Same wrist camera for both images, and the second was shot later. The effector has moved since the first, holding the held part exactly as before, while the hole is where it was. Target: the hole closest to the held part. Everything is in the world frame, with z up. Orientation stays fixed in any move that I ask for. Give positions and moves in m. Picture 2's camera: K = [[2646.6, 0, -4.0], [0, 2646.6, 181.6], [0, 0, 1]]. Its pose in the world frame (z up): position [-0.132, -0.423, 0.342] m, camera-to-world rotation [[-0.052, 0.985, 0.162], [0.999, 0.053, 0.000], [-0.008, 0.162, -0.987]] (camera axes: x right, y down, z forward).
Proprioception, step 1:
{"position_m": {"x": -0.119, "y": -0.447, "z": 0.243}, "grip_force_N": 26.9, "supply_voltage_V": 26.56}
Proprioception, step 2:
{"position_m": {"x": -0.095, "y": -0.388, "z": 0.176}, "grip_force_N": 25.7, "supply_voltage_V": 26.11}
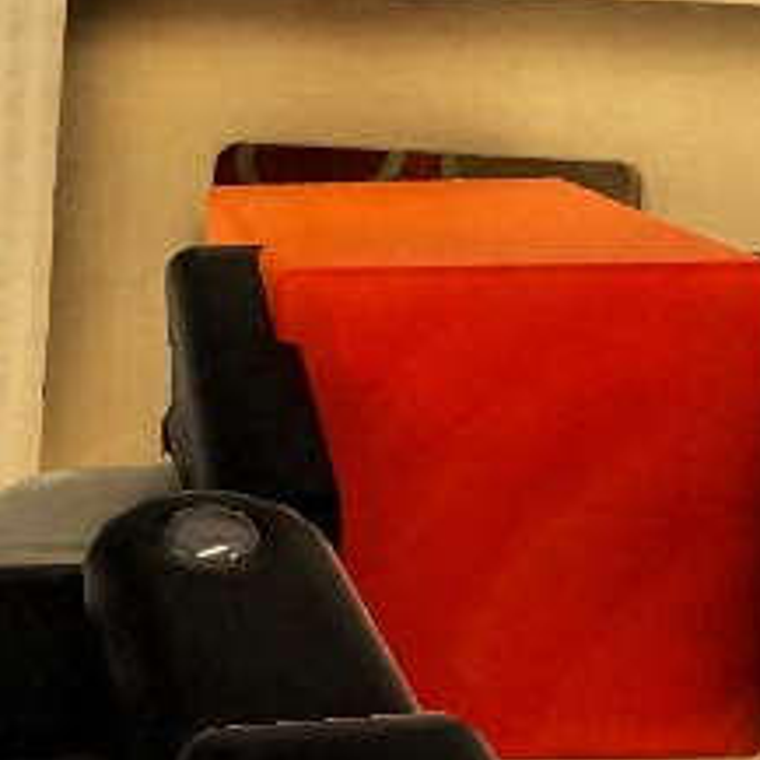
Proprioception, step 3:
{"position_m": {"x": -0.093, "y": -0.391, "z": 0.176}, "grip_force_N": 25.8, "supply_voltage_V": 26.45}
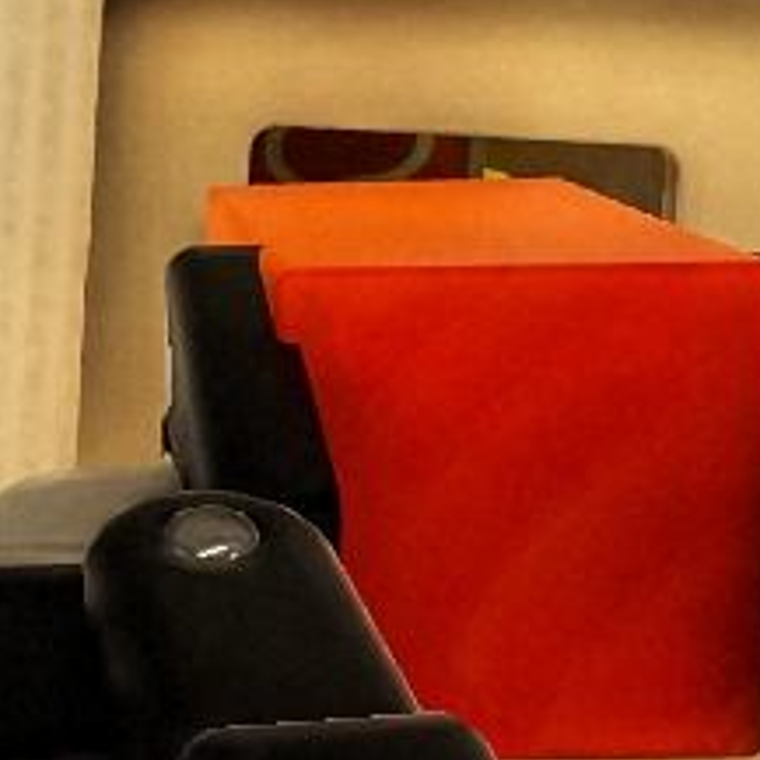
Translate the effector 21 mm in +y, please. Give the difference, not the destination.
{"x": 0.000, "y": 0.021, "z": 0.000}

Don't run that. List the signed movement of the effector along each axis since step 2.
{"x": 0.002, "y": -0.003, "z": 0.000}

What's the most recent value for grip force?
25.8 N

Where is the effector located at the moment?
{"x": -0.093, "y": -0.391, "z": 0.176}
